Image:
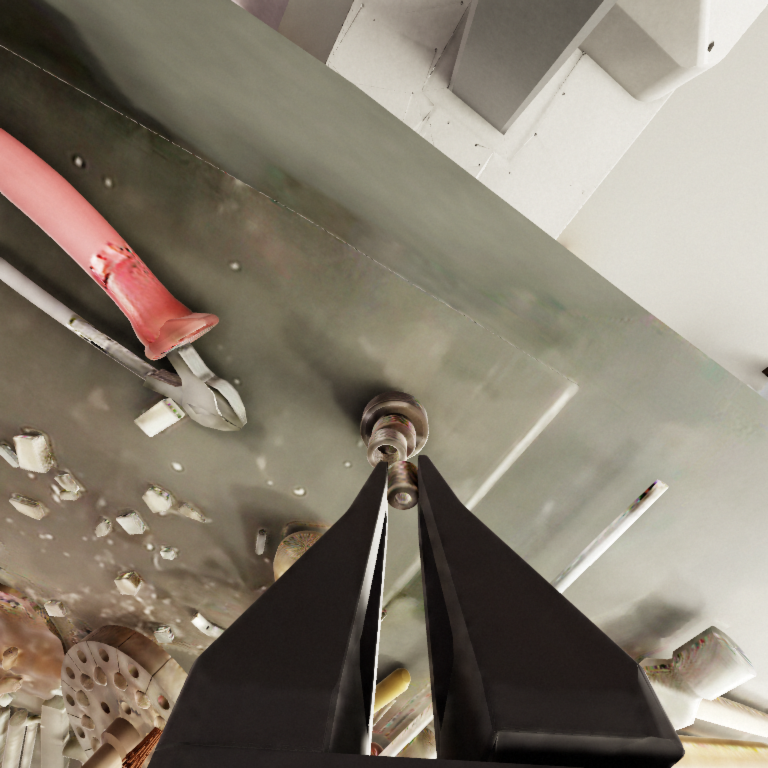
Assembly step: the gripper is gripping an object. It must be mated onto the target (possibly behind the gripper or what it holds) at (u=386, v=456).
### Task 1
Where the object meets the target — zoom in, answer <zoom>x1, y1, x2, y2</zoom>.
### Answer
<zoom>320, 420, 440, 540</zoom>
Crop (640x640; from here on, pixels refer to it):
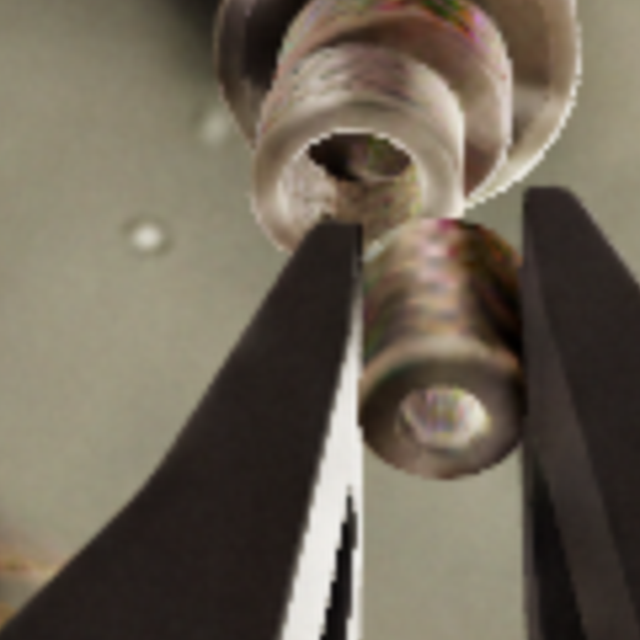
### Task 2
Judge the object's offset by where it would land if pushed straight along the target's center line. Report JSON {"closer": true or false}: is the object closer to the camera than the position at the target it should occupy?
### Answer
{"closer": true}
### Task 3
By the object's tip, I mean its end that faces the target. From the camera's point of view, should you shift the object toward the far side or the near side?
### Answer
The far side
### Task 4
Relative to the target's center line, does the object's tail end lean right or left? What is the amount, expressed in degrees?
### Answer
Right, 1 degree
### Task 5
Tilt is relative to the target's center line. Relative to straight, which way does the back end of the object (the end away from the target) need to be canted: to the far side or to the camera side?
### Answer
Camera side
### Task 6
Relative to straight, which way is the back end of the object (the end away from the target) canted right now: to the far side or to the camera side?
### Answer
Far side
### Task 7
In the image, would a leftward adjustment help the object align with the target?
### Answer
Yes
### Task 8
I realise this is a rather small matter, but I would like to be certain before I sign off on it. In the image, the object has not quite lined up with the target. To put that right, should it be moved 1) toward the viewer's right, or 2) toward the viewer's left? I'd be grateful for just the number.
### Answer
2
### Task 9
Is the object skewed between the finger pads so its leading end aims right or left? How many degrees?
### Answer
0 degrees
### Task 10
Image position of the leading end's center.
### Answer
[441, 275]
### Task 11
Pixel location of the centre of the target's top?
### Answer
[356, 195]
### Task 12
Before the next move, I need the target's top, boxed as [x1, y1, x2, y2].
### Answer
[247, 101, 464, 285]
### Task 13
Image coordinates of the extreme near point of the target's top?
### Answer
[360, 100]
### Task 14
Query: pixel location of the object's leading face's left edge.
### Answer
[354, 272]
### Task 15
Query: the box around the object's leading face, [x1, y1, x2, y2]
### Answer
[356, 209, 526, 339]
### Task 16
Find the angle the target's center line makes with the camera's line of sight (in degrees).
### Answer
34 degrees
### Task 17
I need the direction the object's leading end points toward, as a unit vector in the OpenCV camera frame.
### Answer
[0.04, -0.48, 0.88]
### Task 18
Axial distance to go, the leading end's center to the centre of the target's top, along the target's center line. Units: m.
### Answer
0.0123 m
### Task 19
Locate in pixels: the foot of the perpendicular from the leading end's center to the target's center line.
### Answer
[347, 300]
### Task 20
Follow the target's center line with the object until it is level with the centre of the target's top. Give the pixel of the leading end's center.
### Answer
[442, 171]
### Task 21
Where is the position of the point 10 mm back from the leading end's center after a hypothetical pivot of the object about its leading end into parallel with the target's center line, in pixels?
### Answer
[440, 376]
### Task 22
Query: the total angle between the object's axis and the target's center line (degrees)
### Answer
7 degrees
